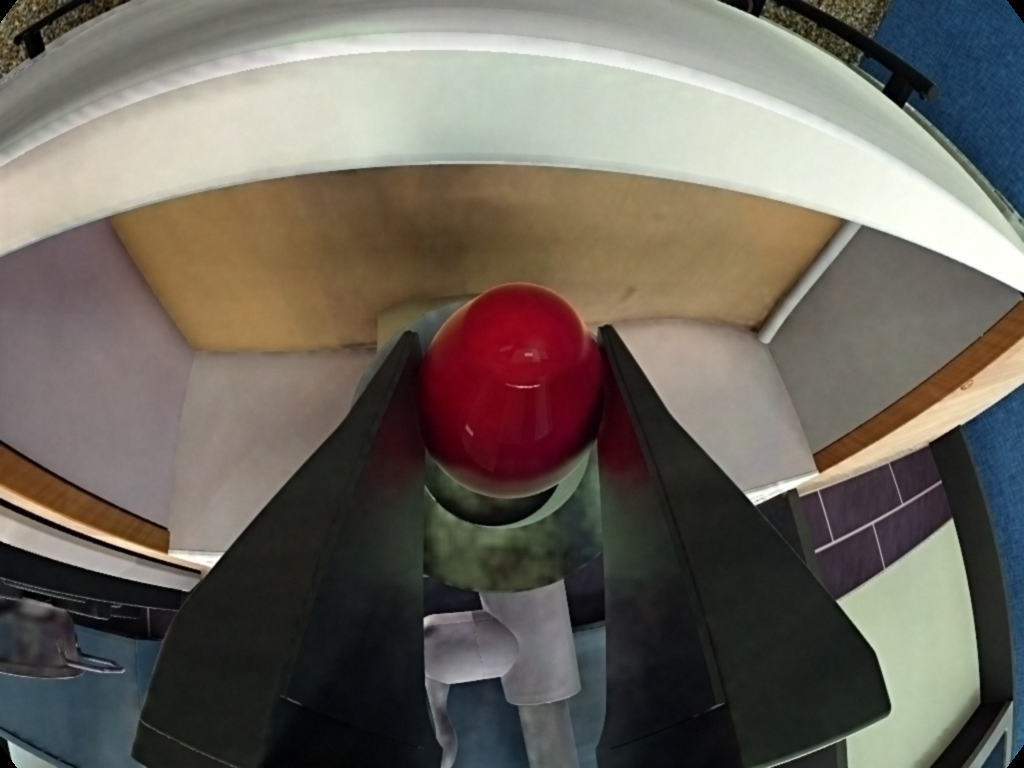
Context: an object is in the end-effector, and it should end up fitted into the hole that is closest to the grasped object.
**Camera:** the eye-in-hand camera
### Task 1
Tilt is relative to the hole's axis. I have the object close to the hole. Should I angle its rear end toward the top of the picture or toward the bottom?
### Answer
Bottom
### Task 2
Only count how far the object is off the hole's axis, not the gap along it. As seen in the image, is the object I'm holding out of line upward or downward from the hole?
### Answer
upward
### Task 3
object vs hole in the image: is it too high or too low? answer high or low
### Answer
high
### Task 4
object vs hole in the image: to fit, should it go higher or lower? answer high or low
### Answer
low
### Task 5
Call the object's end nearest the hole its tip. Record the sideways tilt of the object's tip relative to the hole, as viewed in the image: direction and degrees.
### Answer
Right, 3°
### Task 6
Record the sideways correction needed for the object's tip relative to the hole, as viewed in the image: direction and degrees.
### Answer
Left, 3°
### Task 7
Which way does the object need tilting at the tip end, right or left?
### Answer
Left
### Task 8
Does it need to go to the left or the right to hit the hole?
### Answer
left
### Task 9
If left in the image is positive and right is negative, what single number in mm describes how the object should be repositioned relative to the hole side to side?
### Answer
+1 mm
